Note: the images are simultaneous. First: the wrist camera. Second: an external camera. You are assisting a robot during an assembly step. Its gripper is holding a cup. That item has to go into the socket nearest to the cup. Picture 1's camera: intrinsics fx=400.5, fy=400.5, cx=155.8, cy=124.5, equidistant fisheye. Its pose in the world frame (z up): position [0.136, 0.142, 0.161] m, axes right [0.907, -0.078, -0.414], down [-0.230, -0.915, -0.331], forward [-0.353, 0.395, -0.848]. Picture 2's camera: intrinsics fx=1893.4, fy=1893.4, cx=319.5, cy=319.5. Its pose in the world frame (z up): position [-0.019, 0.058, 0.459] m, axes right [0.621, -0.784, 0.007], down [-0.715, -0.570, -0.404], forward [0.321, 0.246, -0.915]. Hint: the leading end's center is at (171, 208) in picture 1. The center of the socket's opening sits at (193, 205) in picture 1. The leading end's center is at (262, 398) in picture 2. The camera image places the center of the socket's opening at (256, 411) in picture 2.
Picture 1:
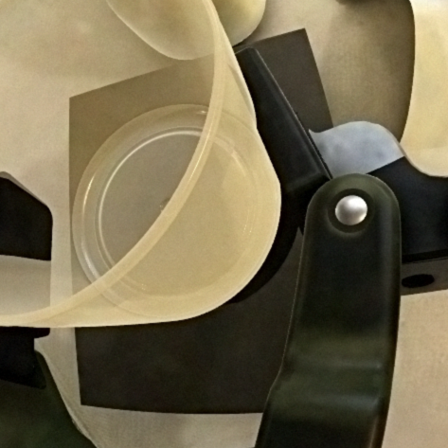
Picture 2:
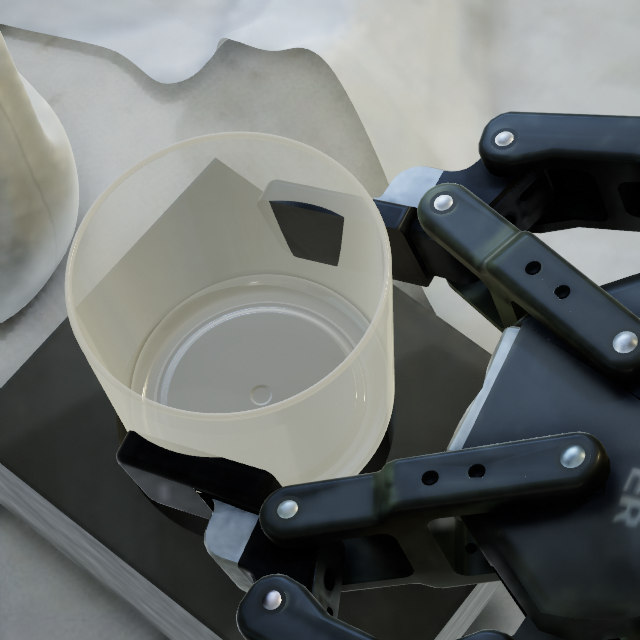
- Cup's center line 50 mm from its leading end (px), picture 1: (53, 129)
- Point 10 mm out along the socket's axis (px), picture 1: (181, 200)
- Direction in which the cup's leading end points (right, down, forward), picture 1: [0.43, 0.43, 0.79]
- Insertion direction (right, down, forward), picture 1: [0.41, 0.33, 0.85]
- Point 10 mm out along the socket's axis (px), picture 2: (254, 395)
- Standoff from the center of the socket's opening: 16 mm
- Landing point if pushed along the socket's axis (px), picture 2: (263, 422)
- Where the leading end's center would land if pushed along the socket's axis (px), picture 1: (190, 216)
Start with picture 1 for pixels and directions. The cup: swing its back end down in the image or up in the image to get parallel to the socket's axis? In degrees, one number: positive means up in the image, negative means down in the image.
-6
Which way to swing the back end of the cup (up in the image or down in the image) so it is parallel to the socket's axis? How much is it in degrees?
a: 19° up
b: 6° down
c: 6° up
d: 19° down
b
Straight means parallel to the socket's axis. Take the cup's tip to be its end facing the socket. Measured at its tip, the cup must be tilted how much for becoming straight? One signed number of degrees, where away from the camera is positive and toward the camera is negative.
+4°
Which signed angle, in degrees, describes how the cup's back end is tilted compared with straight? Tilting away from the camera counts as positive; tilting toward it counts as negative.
+4°
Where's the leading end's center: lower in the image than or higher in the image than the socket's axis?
Lower
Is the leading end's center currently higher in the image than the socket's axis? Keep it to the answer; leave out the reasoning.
No
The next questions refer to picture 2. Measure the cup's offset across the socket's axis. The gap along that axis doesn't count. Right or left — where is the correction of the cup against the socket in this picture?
Left
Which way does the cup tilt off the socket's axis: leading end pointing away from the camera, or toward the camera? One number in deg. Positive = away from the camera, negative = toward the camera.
-4
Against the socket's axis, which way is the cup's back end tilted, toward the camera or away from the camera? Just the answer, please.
Away
